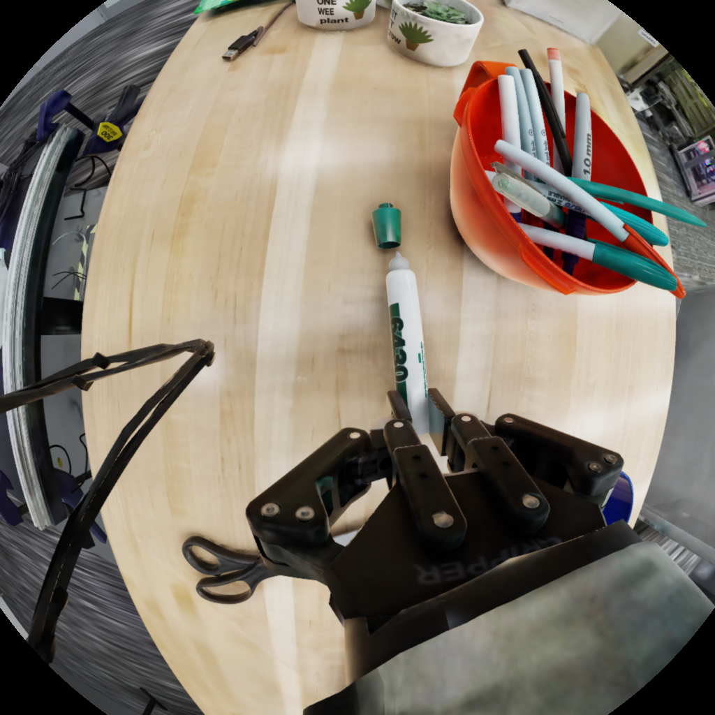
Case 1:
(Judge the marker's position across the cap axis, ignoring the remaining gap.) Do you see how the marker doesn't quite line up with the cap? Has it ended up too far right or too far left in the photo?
It's ended up too far right.

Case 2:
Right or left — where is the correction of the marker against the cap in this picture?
Left

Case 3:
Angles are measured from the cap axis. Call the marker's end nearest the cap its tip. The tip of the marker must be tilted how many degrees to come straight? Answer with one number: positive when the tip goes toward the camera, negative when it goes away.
+10°

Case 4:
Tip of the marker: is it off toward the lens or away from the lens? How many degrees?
Away from the lens, 10°

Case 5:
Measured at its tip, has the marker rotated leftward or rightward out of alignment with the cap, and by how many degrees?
Leftward, 2°

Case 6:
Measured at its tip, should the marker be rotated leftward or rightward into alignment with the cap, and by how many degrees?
Rightward, 2°

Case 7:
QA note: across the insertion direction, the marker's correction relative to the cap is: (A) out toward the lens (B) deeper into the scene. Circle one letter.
B
